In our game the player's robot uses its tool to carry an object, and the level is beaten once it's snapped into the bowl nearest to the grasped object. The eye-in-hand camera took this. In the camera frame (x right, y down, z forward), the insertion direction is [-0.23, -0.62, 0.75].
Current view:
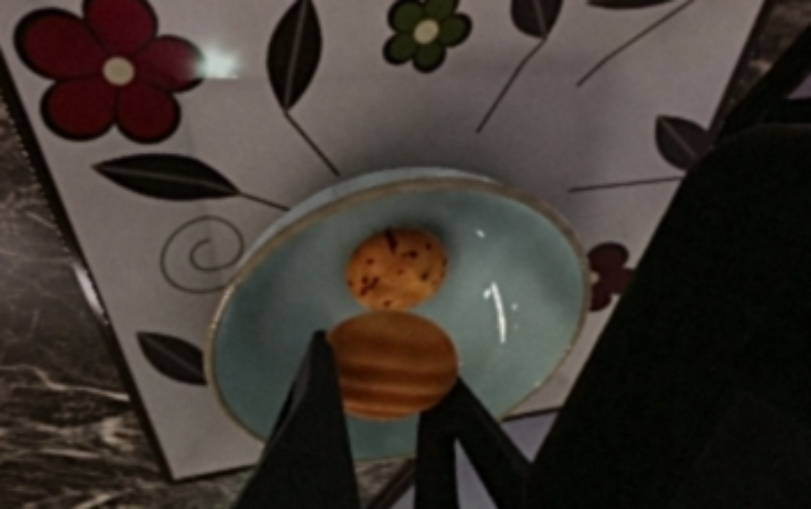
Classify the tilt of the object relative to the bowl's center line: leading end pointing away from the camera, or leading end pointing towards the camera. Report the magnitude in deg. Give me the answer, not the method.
away, 4 degrees
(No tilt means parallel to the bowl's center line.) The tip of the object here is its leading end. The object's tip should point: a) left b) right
a
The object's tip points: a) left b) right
b
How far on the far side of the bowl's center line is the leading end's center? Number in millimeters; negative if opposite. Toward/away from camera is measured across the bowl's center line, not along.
-16
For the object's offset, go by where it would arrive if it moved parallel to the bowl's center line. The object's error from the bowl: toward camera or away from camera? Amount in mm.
Toward camera, 16 mm.
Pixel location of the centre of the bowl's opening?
(406, 352)
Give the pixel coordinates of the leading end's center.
(385, 359)
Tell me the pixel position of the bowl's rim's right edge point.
(580, 291)
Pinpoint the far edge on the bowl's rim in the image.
(437, 445)
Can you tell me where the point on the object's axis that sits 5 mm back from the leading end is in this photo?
(386, 372)
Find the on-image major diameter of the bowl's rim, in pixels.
378 px
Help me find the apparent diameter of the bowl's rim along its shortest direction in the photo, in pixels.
251 px
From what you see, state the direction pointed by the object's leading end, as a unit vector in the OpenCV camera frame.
[-0.03, -0.62, 0.78]
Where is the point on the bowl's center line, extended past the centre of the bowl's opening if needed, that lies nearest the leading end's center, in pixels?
(418, 383)
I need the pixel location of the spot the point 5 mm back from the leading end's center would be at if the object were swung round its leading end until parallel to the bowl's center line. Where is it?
(390, 372)
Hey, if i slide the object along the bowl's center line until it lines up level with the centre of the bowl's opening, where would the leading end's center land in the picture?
(375, 326)
